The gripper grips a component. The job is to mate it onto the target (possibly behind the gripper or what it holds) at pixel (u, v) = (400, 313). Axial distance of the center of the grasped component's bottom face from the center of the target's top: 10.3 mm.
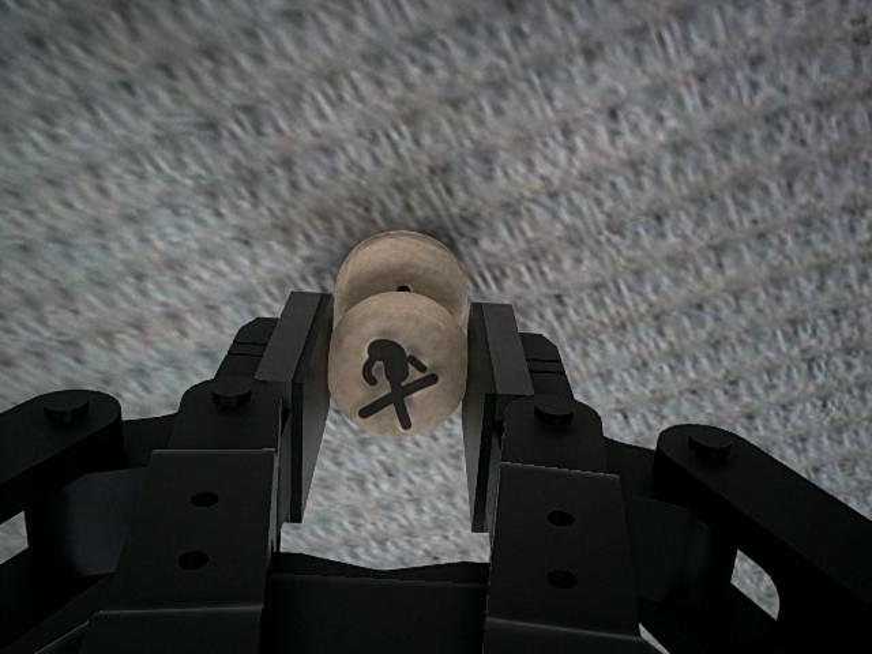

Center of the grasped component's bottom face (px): [399, 351]
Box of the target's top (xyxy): [336, 262, 463, 360]
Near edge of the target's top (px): [404, 261]
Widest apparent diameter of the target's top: 127 px
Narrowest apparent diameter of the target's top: 98 px
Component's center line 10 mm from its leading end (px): [397, 376]
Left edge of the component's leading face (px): [331, 346]
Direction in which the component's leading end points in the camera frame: [-0.01, -0.38, 0.92]
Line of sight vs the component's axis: 24 degrees
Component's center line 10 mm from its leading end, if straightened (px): [396, 391]
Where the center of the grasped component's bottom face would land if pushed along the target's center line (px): [402, 315]
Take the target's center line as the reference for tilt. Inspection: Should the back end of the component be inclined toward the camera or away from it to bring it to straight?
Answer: The back end should be inclined 18° away from the camera.
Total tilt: 18 degrees
